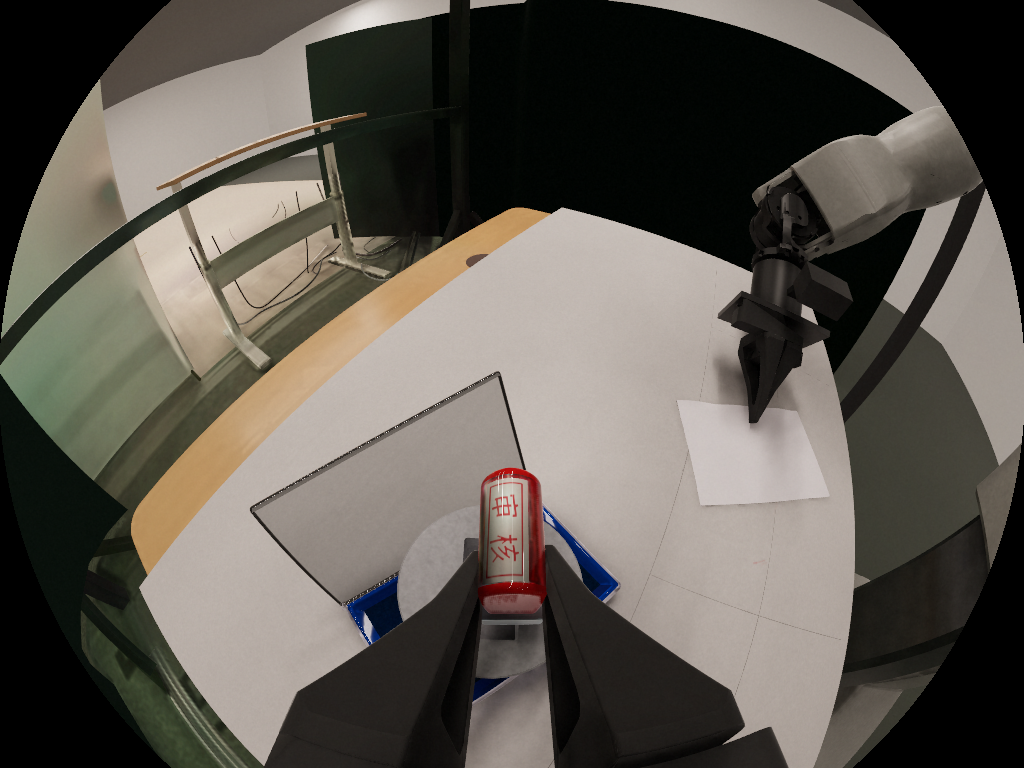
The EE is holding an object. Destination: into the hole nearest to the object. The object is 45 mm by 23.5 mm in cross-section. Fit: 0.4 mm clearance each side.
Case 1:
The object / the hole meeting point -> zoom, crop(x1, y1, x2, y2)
crop(360, 450, 610, 700)
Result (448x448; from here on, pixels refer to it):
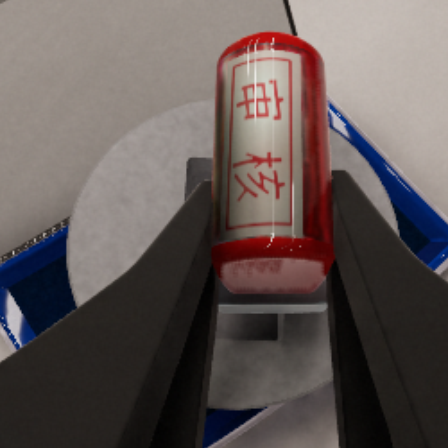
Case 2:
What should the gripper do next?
Tilt the object's upper end 2 degrees toward the bottom of the picture, pivoting on its leading end. Shift the object 8.7 mm left and 5.6 mm toward the bottom of the picture. Then slide it straight in.
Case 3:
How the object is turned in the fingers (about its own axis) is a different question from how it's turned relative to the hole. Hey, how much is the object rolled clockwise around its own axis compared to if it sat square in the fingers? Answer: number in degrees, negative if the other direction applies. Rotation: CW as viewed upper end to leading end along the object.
-1
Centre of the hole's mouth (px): (232, 247)
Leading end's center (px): (270, 219)
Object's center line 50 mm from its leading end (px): (271, 142)
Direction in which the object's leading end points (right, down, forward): [-0.01, 0.71, 0.71]
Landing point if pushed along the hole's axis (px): (269, 225)
